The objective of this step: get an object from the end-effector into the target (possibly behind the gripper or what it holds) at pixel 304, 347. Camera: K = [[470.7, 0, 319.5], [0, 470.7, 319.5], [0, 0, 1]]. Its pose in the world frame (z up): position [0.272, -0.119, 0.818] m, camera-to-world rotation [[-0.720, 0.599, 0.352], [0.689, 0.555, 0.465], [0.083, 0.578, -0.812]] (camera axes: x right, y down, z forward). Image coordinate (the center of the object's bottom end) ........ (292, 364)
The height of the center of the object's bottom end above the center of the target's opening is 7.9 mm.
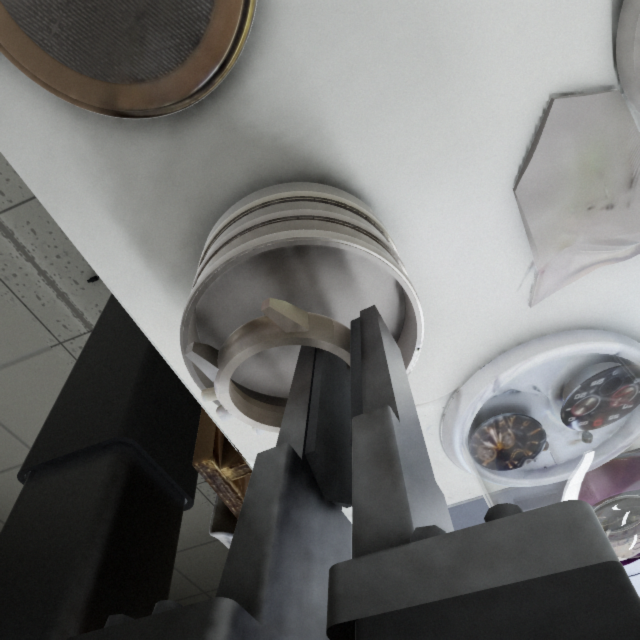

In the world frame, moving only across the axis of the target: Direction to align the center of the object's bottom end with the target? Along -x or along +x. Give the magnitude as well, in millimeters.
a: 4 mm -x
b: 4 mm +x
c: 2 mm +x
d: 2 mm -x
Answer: d
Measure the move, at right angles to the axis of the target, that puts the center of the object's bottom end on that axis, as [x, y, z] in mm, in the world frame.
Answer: [-2.0, 3.1, 0.0]
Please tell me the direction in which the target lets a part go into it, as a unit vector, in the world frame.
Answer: [0.00, 0.00, -1.00]
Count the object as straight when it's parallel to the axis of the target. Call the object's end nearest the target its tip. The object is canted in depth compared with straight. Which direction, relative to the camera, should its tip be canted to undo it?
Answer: Away from the camera
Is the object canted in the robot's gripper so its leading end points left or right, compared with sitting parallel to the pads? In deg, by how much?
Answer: 0 degrees
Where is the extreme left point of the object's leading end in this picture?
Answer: (218, 368)
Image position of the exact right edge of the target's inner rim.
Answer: (417, 339)
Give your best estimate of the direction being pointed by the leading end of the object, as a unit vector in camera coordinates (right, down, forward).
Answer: [-0.06, -0.67, 0.74]
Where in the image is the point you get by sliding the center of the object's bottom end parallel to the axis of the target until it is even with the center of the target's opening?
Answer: (291, 346)
